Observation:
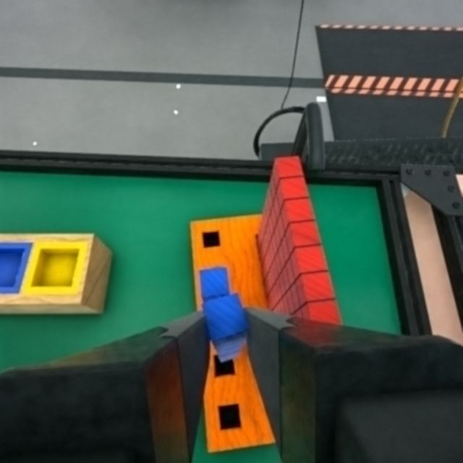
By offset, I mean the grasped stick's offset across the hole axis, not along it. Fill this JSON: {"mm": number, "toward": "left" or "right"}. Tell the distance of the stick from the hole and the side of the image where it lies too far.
{"mm": 2.1, "toward": "right"}
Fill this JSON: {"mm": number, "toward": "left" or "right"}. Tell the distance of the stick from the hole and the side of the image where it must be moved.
{"mm": 2.1, "toward": "left"}
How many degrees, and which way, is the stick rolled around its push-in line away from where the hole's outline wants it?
10° counterclockwise.
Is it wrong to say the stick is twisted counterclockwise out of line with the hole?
No
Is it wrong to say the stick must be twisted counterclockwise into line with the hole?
Yes
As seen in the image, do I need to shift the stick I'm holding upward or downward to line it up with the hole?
downward
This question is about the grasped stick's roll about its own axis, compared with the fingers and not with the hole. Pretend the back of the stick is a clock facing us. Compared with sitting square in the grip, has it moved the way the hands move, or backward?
It has moved backward, 13°.
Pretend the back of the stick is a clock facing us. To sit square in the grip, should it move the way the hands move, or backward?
It should move the way the hands move, 13°.
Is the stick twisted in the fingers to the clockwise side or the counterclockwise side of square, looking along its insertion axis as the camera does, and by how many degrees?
the counterclockwise side, 13 degrees
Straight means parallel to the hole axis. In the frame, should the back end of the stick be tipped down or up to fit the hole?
down
